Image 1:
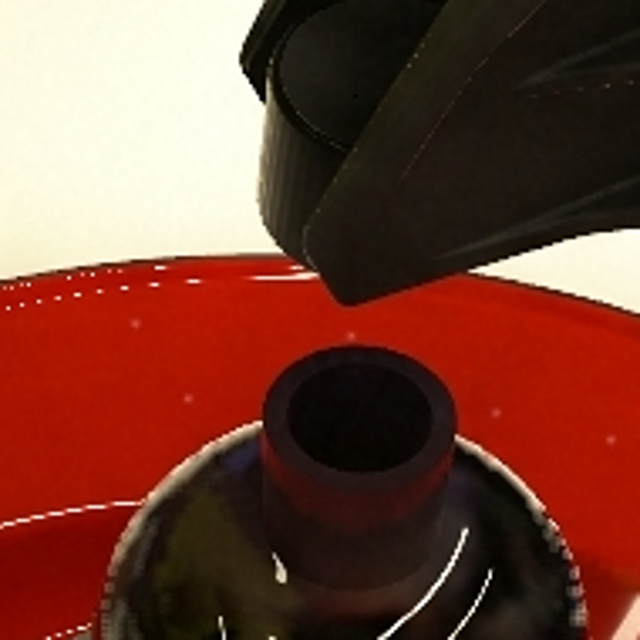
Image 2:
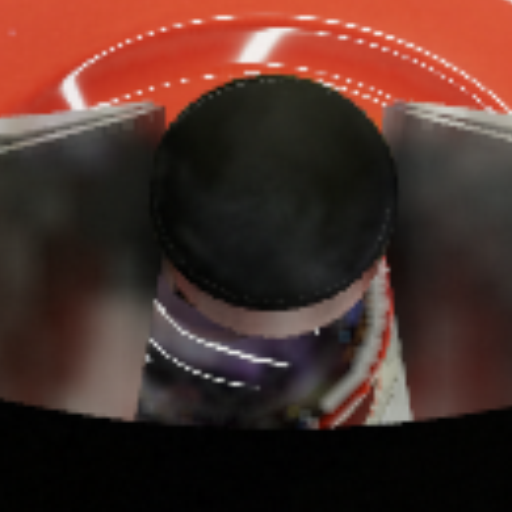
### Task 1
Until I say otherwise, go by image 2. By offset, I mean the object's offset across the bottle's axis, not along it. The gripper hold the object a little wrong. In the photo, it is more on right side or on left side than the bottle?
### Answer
Right side
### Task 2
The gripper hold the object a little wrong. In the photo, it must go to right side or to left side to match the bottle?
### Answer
Left side
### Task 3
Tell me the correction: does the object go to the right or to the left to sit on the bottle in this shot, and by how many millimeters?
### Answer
To the left, 8.1 millimeters
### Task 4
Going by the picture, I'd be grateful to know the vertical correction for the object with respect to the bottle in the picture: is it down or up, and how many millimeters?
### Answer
Up, 2.9 mm
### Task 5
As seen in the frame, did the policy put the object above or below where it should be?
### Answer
Below
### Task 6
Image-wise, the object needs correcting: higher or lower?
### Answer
Higher
